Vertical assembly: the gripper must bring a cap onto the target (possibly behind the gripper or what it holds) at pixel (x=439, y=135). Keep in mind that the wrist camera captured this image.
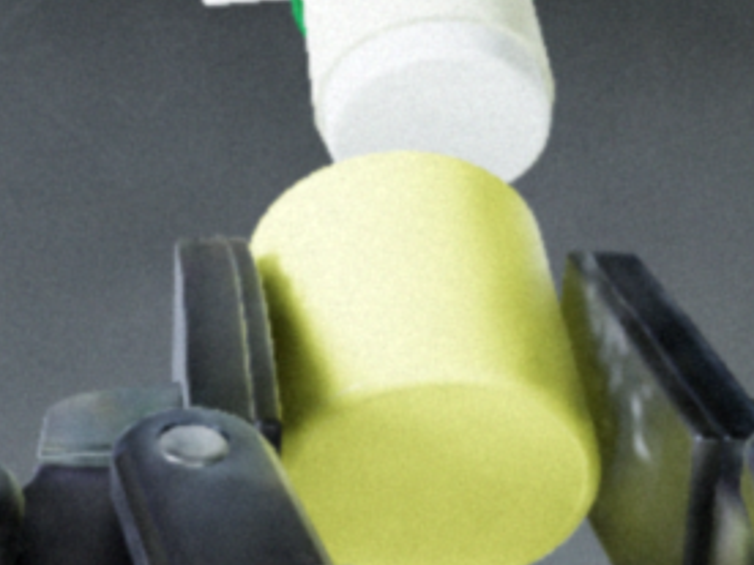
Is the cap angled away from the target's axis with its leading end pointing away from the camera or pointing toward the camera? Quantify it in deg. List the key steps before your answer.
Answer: If it were straight, the cap would be seen about 51° from end-on
It's seen about 44° from end-on
Its back end leans 51 - 44 = 7° toward the camera, so its leading end points away from the camera
Answer: away, 7°
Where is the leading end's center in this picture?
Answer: (393, 262)
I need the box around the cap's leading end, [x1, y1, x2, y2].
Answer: [247, 149, 540, 365]
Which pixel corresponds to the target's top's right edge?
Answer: (553, 119)
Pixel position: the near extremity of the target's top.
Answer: (427, 54)
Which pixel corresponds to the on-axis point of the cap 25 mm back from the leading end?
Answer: (427, 455)
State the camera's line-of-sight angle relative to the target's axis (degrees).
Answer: 47°
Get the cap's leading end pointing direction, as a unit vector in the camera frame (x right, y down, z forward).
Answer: [0.01, -0.54, 0.84]
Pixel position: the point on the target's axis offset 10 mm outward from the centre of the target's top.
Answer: (451, 202)
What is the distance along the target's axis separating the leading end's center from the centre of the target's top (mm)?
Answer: 17.2 mm
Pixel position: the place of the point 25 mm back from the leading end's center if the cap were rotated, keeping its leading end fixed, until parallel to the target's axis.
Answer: (423, 474)
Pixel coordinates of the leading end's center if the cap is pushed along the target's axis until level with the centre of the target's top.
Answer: (376, 142)
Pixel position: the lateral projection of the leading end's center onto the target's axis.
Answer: (460, 255)
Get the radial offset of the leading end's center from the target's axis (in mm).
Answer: 7.0 mm
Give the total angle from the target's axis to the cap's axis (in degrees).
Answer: 7°
